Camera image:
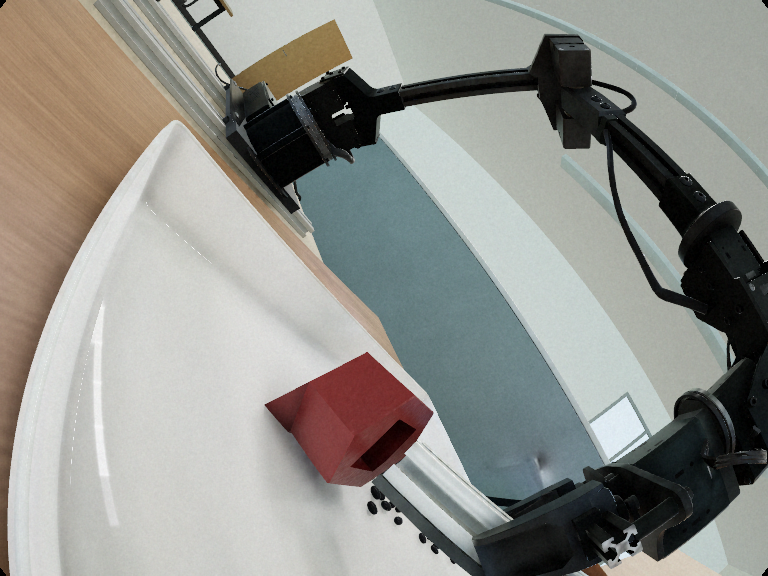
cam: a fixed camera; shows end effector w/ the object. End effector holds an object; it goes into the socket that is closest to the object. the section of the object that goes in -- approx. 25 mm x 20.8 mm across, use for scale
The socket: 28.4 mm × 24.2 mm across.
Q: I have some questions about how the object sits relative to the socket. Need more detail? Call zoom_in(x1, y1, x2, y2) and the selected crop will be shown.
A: zoom_in(320, 340, 540, 560)
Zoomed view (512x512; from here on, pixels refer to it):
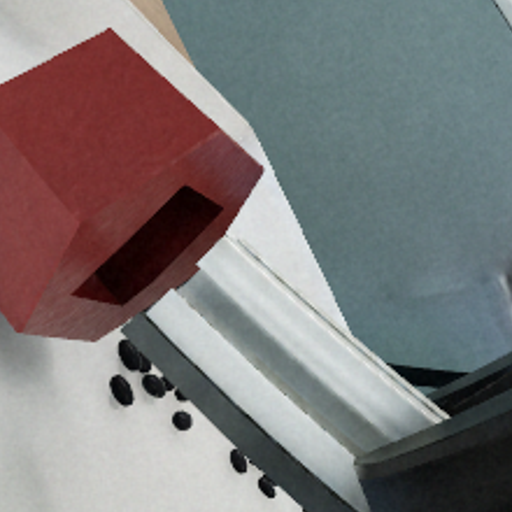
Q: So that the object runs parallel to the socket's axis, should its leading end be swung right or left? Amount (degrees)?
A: Right, 1 deg
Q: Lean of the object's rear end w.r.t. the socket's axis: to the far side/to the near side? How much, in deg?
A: Far side, 8 deg
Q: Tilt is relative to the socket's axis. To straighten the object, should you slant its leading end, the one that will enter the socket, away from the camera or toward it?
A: away
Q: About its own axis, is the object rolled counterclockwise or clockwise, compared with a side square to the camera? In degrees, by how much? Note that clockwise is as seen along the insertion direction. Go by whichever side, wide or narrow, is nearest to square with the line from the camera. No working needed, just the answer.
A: Counterclockwise, 11 deg
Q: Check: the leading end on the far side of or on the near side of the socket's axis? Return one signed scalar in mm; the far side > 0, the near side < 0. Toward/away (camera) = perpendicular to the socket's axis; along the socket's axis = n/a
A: 2
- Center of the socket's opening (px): [152, 250]
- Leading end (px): [184, 282]
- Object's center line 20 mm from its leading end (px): [262, 356]
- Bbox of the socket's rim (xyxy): [69, 182, 224, 307]
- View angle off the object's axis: 80 deg
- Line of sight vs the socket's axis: 68 deg
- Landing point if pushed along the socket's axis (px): [156, 253]
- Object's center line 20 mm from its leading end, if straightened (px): [259, 356]
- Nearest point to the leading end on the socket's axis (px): [181, 280]
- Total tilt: 8 deg
